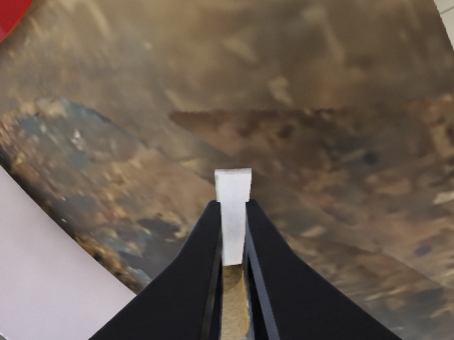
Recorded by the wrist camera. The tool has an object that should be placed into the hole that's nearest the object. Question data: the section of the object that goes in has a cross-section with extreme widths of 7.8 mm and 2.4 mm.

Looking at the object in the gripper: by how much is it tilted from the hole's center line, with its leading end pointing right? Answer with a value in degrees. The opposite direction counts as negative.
-5

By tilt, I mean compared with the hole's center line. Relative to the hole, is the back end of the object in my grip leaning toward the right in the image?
Yes

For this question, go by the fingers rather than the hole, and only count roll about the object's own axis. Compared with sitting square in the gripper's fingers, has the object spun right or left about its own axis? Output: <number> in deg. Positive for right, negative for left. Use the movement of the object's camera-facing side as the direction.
-2

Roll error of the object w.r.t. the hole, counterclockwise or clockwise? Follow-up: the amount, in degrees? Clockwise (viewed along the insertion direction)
11° counterclockwise

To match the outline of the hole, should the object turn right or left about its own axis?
left

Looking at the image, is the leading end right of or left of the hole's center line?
right

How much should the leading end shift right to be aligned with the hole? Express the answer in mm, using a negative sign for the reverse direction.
-5.5

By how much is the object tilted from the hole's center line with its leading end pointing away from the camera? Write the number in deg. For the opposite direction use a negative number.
1

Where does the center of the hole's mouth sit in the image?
(216, 272)

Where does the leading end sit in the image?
(232, 263)

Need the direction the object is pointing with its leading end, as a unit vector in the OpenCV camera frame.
[0.01, 0.92, 0.40]

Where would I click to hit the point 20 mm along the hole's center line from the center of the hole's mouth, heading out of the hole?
(208, 231)

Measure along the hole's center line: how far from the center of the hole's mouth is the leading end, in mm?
3.9 mm

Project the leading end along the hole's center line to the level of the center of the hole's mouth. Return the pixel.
(233, 270)
